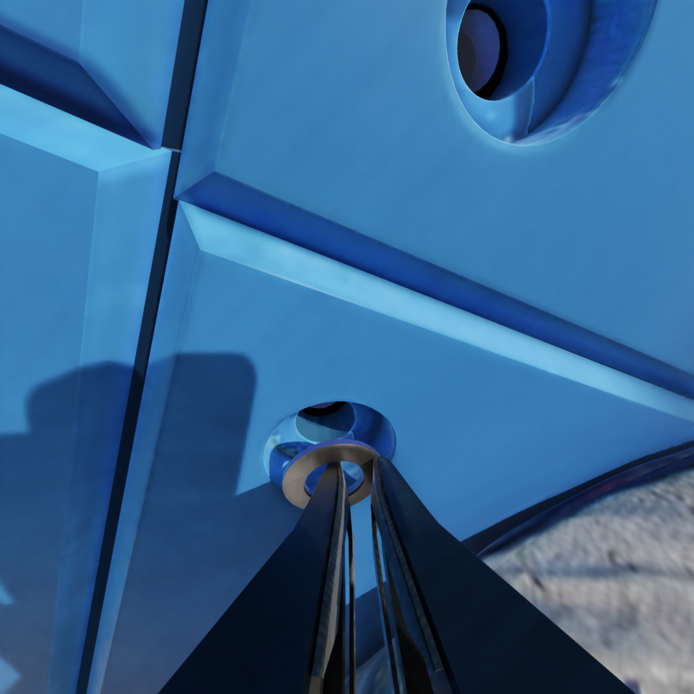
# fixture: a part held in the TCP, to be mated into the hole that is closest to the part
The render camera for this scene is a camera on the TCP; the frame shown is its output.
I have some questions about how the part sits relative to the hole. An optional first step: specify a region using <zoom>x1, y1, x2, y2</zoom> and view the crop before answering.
<zoom>220, 320, 460, 560</zoom>
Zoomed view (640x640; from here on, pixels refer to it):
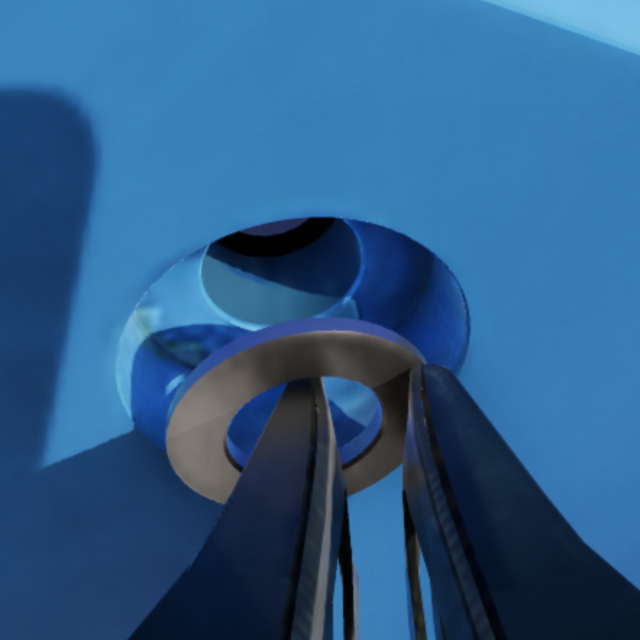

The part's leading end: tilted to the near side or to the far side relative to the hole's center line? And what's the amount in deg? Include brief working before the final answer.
If it were straight, the part would be seen about 50° from end-on
It's seen about 54° from end-on
Its tail end leans 54 - 50 = 4° to the far side, so its leading end points to the near side
So: near side, 4°

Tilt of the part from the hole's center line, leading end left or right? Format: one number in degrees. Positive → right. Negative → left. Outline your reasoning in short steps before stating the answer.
Leading end at [302, 411]
10 mm back along its center line: [317, 493]
If it were straight, that would be at [315, 490]
The difference has a component of 1.4 px right
At about 9.88 px/mm, that's 1.4 / 9.88 = 0.1 mm
Its tail end leans asin(0.1 / 10) = 1° that way, so its leading end points left
So: -1

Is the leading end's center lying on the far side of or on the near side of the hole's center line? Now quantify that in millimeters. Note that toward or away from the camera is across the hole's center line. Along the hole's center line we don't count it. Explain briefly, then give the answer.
Leading end at [302, 411], hole at [299, 358]
Gap along the axis ≈ 4.2 mm
Pushed straight in, it lands at [297, 381]
Its miss has a component of 22.4 px to the far side
Scale that way ≈ 6.12 px/mm
Offset = 22.4 / 6.12 = 3.7 mm
So: far side, 3.7 mm
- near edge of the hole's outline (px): [276, 220]
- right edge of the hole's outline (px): [471, 323]
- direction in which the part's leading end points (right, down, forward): [-0.19, -0.52, 0.83]
